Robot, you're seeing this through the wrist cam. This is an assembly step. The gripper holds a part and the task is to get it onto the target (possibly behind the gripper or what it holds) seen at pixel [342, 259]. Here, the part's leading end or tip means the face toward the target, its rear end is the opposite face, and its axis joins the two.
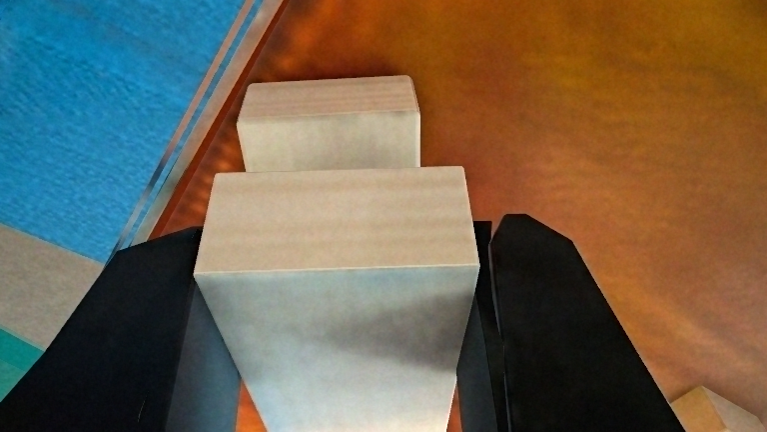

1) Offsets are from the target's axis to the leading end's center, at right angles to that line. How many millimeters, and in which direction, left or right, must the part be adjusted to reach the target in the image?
2 mm, left

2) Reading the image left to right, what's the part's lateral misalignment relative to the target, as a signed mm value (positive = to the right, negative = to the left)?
+2 mm

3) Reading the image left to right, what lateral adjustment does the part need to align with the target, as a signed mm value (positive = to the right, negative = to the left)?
-2 mm

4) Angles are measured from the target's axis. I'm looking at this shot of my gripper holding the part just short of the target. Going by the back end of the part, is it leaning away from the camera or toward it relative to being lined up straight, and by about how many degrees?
Away from the camera, 13°

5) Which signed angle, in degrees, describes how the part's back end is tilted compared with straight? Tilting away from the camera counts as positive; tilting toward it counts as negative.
+13°

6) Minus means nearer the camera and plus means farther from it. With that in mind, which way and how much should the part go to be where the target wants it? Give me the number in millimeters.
+8 mm

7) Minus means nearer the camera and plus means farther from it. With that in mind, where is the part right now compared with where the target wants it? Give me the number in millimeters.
-8 mm

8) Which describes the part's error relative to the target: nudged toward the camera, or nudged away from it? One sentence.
It's nudged toward the camera.
